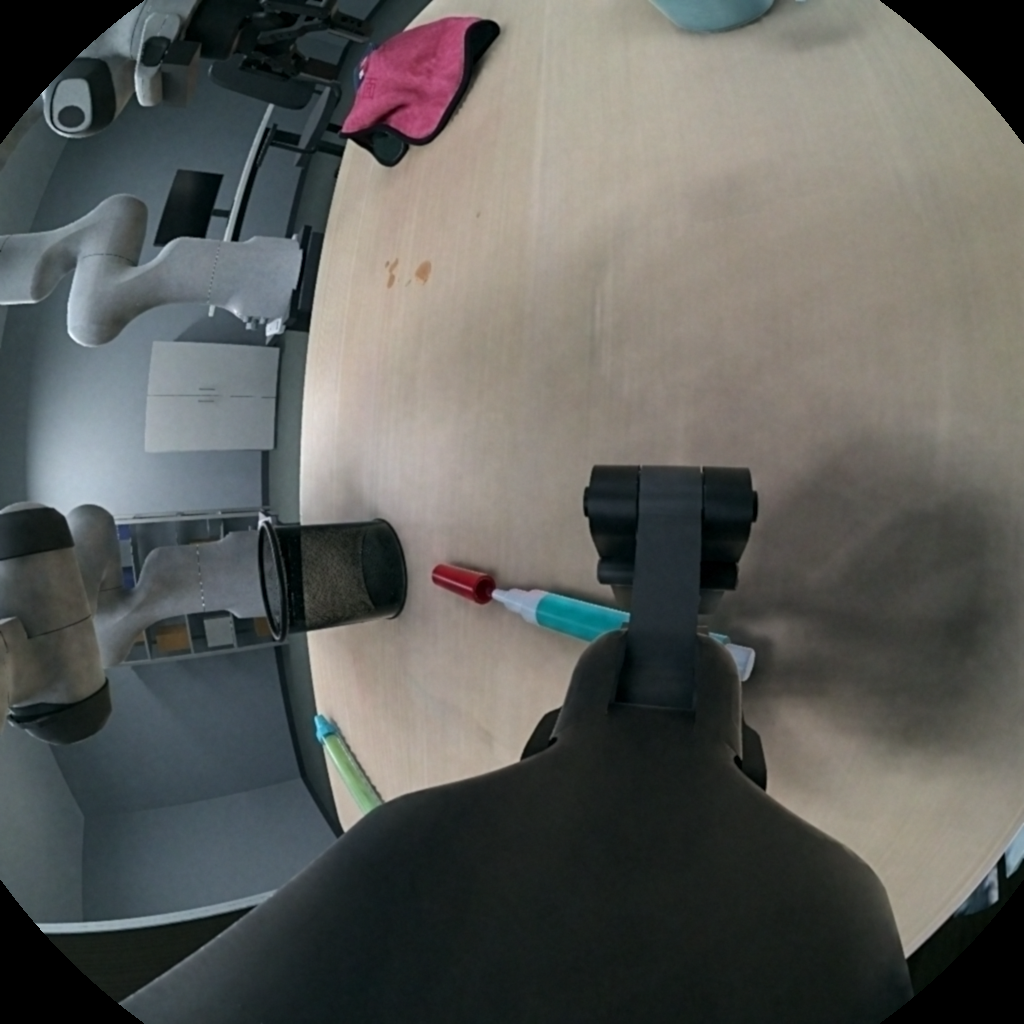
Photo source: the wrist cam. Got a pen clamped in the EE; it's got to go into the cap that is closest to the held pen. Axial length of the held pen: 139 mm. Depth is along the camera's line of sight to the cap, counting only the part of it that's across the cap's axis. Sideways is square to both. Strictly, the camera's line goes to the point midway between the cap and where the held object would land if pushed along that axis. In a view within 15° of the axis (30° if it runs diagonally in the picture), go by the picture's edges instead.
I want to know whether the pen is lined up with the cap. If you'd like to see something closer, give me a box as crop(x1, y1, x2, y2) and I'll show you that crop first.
crop(440, 540, 540, 640)
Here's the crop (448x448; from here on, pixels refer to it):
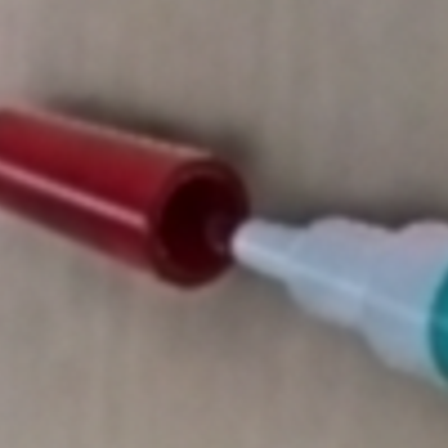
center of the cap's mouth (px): (200, 223)
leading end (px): (212, 229)
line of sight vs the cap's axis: 41.6 degrees
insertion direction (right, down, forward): [-0.68, -0.08, 0.73]
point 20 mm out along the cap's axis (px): (311, 260)
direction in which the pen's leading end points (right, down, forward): [-0.67, -0.07, 0.74]
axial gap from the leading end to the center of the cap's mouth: 4.5 mm
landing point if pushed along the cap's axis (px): (188, 221)

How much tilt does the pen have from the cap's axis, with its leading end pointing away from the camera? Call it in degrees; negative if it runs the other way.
0.7
